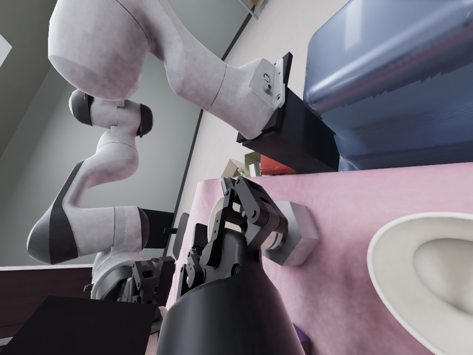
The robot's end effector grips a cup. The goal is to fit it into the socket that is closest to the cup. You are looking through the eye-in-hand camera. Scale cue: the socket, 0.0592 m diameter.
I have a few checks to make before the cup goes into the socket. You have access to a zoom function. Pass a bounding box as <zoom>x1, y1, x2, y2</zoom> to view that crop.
<zoom>200, 170, 320, 290</zoom>
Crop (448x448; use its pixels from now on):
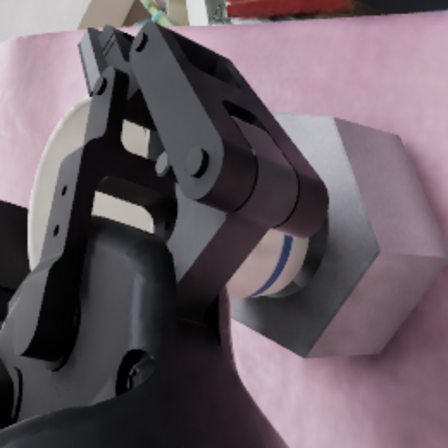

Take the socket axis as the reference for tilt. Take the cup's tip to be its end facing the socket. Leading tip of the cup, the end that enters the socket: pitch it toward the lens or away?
Toward the lens

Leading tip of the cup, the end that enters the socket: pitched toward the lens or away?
Away

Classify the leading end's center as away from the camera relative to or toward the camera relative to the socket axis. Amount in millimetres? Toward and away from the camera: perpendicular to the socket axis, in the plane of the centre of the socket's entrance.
away, 1 mm

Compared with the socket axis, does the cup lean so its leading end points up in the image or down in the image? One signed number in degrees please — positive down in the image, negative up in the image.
0.9
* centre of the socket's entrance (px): (268, 217)
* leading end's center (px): (255, 224)
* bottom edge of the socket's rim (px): (265, 296)
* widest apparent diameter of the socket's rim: 153 px
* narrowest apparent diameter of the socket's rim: 109 px
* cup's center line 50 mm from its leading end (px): (163, 212)
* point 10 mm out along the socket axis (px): (251, 215)
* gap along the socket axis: 7 mm
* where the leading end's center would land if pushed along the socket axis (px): (266, 225)
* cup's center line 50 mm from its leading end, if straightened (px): (156, 213)
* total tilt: 4.2 degrees
